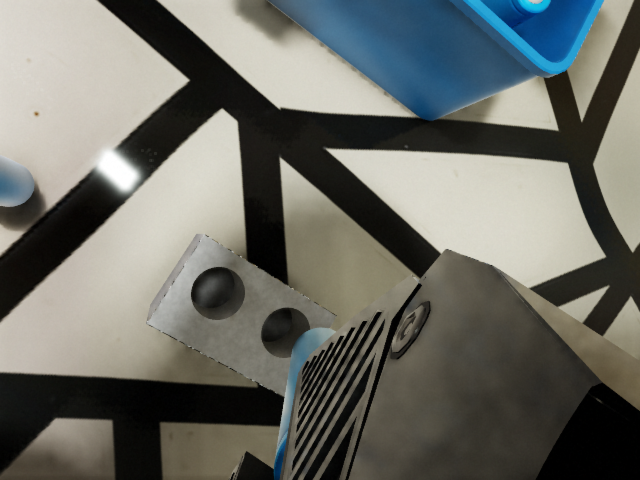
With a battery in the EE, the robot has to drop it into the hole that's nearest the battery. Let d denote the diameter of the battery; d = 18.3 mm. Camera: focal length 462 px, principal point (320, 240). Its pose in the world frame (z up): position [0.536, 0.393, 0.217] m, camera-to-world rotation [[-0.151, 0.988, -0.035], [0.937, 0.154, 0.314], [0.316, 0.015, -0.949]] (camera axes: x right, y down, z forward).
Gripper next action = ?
Swing the battery's tail end 18 deg right, pivoting on its leading end. Shift the battery 2.2 mm left. Then slide it straight in.

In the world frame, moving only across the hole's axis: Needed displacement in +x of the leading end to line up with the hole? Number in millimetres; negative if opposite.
+0.2

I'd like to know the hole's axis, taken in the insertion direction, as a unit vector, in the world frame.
[0.00, 0.00, -1.00]

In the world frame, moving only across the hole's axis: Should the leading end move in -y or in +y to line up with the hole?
-y
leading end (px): (321, 356)
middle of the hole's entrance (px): (286, 332)
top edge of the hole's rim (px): (286, 307)
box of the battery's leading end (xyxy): [291, 327, 350, 384]
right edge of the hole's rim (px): (310, 331)
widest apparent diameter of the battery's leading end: 59 px
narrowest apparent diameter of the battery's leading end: 58 px
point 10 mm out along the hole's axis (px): (292, 338)
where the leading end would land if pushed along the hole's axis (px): (291, 332)
